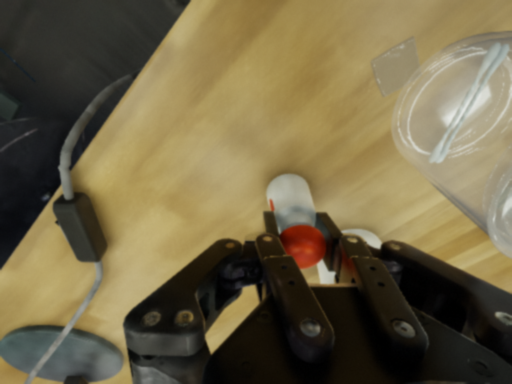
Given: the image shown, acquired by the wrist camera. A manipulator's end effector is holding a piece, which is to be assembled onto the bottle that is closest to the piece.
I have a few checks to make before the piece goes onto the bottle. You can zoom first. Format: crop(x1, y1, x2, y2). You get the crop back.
crop(240, 180, 340, 280)
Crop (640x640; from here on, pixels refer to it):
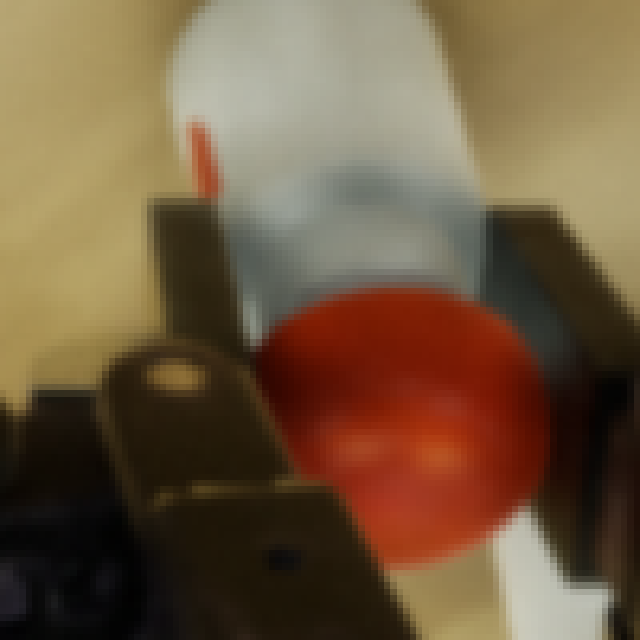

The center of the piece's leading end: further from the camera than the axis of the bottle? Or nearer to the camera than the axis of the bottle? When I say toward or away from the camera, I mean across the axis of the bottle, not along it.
nearer

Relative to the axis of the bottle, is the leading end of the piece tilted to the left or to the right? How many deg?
right, 1°

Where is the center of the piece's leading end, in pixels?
[380, 404]

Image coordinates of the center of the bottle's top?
[371, 350]

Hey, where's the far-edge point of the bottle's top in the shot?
[389, 425]

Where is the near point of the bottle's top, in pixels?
[351, 269]

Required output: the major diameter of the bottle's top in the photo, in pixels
221 px

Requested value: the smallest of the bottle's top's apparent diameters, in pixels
159 px

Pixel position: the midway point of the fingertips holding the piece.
[344, 284]

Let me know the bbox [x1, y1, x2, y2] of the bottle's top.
[262, 268, 480, 427]

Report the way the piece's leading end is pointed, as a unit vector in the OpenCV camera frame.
[-0.02, -0.55, 0.84]

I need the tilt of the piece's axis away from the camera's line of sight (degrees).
46°

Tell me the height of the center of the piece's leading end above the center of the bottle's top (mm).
10 mm

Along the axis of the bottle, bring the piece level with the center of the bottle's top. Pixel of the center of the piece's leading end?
[362, 329]

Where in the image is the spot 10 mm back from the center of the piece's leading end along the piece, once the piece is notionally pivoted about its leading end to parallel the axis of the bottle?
[400, 486]
